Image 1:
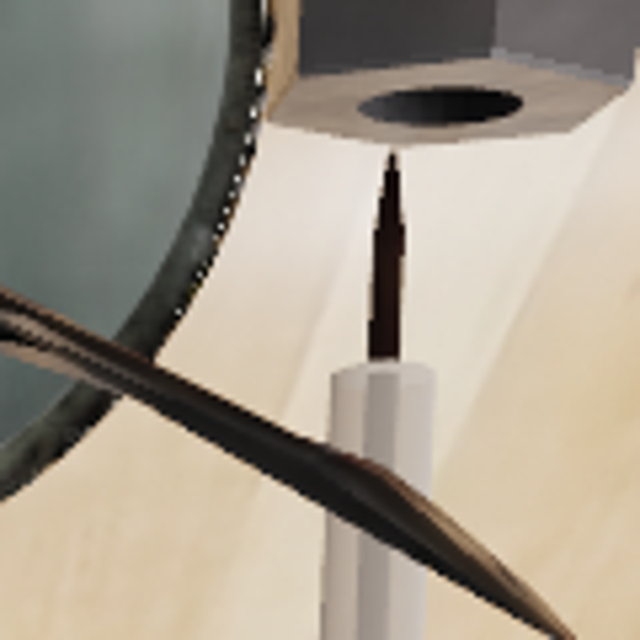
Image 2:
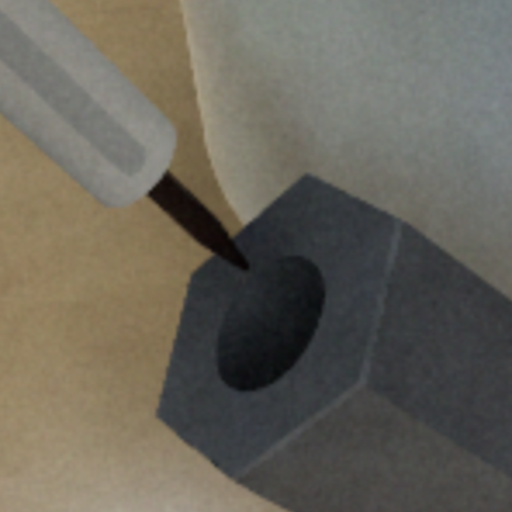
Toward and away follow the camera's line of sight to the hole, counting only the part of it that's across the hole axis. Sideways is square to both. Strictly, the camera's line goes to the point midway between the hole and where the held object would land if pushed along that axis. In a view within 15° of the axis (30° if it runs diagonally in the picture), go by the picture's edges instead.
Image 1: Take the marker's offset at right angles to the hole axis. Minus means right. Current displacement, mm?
3.3 mm
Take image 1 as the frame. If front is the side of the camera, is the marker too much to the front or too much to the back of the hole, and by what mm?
Too much to the front, 2.0 mm.
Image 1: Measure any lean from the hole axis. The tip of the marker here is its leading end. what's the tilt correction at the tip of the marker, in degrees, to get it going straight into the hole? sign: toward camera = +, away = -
+8°
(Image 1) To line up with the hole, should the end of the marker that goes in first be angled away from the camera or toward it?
toward
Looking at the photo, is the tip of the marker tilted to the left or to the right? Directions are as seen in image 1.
To the left.
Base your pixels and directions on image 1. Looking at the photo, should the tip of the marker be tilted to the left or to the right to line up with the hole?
To the right.
